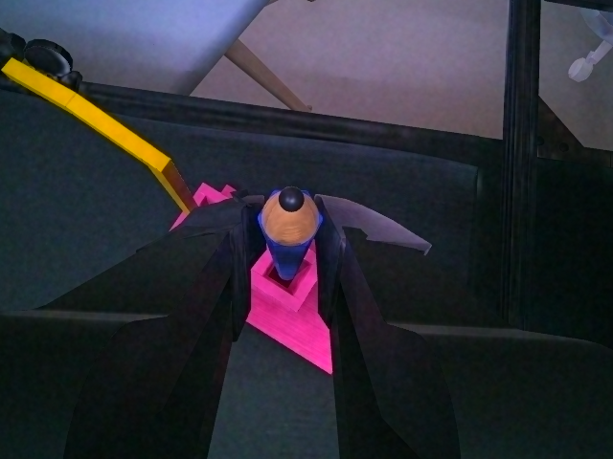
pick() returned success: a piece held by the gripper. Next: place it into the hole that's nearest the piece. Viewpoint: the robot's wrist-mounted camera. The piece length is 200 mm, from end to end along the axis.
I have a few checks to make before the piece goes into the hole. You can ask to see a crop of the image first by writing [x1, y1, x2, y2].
[240, 220, 340, 320]
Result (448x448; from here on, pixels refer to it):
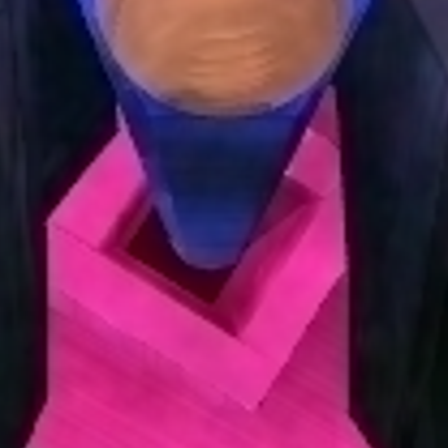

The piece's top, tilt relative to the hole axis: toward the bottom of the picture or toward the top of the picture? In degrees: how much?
1° down

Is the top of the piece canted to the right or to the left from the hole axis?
left

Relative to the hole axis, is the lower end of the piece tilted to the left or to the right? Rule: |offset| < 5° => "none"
none

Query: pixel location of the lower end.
[211, 227]

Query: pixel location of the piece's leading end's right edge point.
[253, 227]

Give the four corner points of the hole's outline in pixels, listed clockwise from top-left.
[186, 116], [320, 199], [237, 334], [100, 249]

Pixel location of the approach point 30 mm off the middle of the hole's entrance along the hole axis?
[228, 204]

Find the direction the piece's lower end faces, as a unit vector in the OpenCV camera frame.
[-0.04, 0.14, 0.99]

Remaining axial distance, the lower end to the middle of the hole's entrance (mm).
Unclear from nearly end-on: probably 0 to 7 mm. A side view would help.

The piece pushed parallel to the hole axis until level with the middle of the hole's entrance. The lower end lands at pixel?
[209, 228]

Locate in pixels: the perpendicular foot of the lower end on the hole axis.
[212, 223]
